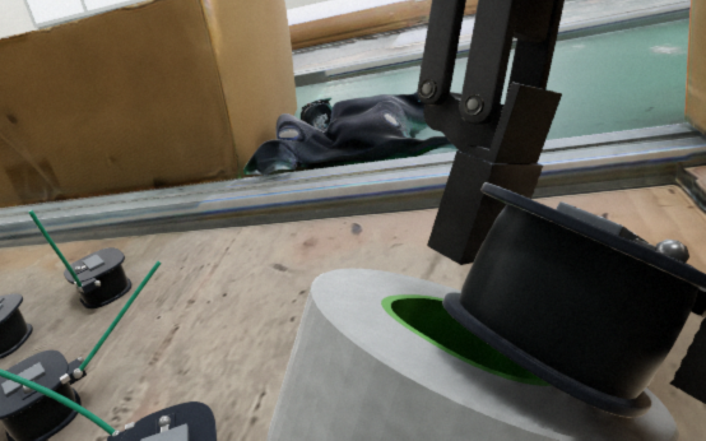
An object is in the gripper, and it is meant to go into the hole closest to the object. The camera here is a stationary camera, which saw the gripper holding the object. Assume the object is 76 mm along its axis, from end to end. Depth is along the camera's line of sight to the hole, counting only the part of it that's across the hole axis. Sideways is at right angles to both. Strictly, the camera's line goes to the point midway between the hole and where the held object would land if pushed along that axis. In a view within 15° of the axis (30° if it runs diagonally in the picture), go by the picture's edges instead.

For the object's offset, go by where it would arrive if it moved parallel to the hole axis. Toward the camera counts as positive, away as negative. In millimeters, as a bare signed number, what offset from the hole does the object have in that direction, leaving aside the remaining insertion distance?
16
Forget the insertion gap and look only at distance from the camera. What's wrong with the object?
Too close to the camera.
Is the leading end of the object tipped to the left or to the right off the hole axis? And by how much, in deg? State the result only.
8° left
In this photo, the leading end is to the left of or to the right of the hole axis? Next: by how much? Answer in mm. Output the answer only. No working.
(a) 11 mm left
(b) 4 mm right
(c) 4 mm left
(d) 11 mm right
d
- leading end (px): [537, 351]
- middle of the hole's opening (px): [475, 332]
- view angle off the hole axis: 74°
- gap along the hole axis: 6 mm
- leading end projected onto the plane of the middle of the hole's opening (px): [526, 383]
